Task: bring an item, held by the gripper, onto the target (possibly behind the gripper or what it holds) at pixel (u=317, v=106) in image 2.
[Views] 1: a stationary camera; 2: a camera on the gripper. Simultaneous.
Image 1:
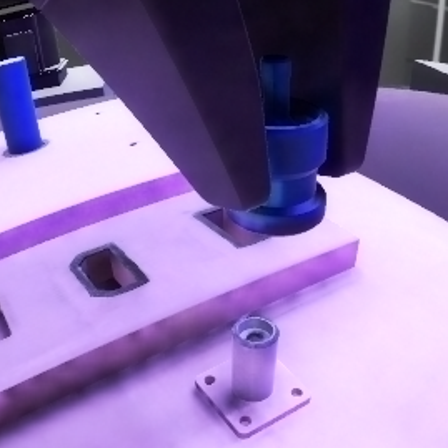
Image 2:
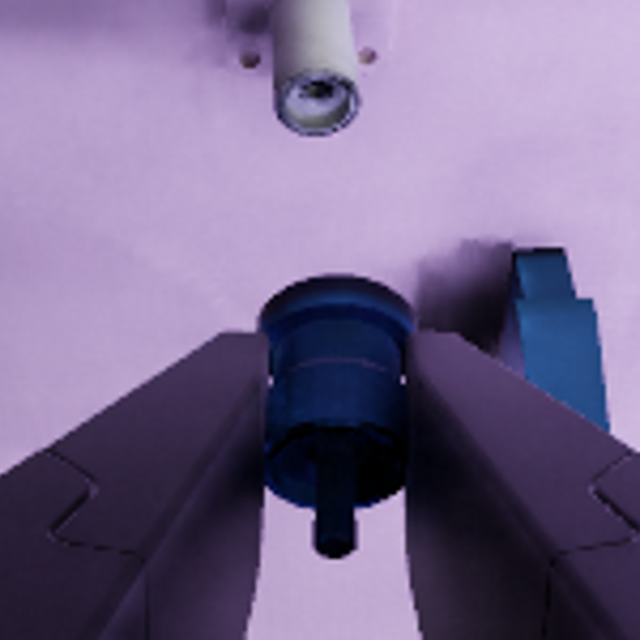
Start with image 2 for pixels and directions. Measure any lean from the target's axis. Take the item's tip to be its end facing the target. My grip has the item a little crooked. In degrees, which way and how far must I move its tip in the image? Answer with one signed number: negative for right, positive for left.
5°
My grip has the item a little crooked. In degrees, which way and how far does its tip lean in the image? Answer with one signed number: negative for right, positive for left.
-5°
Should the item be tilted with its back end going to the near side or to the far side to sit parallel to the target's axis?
Near side
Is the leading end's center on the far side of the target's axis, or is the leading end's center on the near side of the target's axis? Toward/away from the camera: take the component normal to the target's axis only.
Far side
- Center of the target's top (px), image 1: (255, 329)
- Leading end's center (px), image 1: (275, 209)
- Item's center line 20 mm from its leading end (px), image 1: (275, 71)
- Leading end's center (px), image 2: (337, 323)
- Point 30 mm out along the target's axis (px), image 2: (339, 343)
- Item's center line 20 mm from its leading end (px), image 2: (335, 527)
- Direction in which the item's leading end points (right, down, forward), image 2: [-0.04, -0.66, 0.75]
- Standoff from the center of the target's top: 24.8 mm
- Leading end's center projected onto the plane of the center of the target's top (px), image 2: (319, 131)
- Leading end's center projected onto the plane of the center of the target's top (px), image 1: (268, 339)
